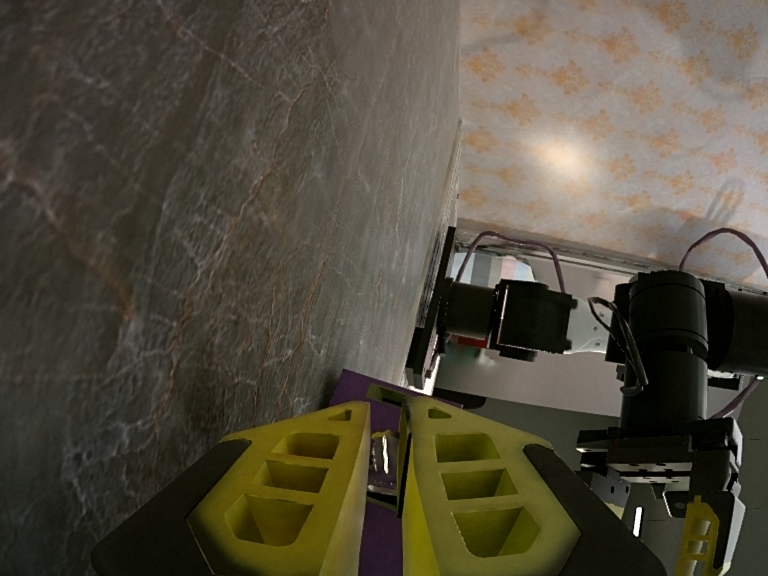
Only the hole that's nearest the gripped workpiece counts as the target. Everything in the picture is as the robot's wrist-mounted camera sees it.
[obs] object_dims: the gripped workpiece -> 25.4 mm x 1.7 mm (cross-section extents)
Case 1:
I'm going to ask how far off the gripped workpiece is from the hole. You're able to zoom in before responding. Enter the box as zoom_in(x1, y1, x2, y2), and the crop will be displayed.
zoom_in(310, 380, 500, 570)
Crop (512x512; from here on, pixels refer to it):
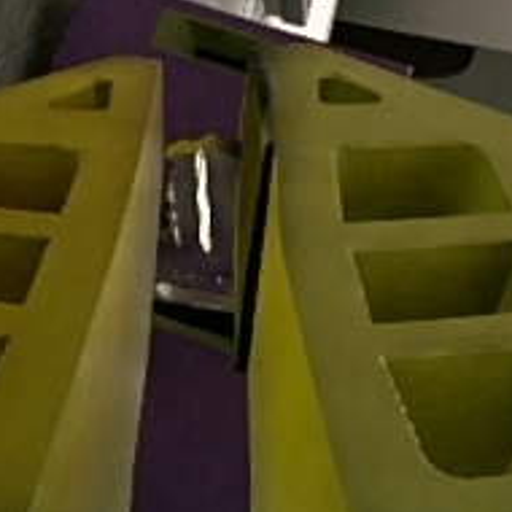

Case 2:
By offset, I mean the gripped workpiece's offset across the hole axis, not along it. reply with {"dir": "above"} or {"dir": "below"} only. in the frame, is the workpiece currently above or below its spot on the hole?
{"dir": "above"}

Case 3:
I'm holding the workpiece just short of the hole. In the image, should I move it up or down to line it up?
down

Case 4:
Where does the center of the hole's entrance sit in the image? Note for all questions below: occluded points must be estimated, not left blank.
(175, 310)

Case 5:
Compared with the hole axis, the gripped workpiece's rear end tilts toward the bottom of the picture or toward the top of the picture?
up

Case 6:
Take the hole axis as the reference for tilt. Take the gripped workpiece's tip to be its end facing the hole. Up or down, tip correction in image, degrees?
Up 17°

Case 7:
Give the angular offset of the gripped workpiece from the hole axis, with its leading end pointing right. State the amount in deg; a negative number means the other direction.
-5

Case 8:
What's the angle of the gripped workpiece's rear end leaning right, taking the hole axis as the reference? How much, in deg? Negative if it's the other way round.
5

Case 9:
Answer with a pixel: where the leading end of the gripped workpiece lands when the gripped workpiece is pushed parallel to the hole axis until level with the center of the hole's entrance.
(222, 303)

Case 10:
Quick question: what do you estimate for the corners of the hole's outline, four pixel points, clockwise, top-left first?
(89, 259), (278, 325), (265, 360), (76, 292)

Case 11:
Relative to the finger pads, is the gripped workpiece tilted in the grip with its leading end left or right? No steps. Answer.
right

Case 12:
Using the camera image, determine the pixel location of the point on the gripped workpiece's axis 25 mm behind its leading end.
(211, 240)

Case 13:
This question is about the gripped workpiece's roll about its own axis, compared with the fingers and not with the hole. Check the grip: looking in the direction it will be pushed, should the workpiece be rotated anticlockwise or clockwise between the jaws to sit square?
It should be rotated anticlockwise between the jaws.

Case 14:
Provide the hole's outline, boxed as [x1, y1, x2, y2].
[76, 259, 278, 360]

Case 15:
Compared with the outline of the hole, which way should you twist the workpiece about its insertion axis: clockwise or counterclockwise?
Twist it clockwise.

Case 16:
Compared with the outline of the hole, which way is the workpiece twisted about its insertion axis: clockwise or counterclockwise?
It's twisted counterclockwise.

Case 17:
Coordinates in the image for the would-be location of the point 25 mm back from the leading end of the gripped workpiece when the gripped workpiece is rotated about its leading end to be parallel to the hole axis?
(189, 303)

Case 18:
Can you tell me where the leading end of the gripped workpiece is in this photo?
(213, 303)
